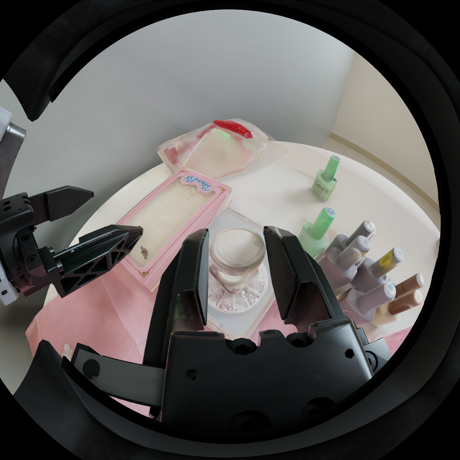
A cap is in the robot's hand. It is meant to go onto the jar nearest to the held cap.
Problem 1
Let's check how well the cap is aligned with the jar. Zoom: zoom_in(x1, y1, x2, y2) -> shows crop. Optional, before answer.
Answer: zoom_in(180, 200, 300, 320)
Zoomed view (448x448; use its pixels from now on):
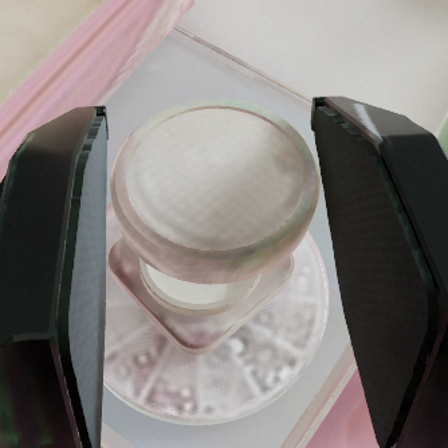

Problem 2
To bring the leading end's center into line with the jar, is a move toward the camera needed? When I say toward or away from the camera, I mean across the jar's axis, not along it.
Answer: No

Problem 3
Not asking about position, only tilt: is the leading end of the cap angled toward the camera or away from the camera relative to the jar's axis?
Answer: Toward

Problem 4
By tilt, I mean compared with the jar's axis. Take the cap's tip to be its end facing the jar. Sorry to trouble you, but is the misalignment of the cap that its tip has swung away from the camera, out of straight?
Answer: No

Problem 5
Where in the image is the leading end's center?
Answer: (215, 197)

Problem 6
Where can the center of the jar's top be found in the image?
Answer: (201, 251)

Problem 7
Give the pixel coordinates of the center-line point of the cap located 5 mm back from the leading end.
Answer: (216, 179)

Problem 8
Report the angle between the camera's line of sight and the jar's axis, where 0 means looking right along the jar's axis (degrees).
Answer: 23 degrees

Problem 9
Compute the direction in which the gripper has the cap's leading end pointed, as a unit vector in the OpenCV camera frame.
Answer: [-0.01, 0.63, 0.77]

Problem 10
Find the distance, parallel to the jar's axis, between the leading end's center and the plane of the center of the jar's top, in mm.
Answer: 36.2 mm

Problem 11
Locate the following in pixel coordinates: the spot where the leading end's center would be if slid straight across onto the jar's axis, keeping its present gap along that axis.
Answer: (208, 162)

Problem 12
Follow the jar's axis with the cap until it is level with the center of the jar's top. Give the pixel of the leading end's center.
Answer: (206, 279)

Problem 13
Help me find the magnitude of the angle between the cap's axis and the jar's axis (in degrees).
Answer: 5 degrees

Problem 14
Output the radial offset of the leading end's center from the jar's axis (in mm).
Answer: 6.1 mm
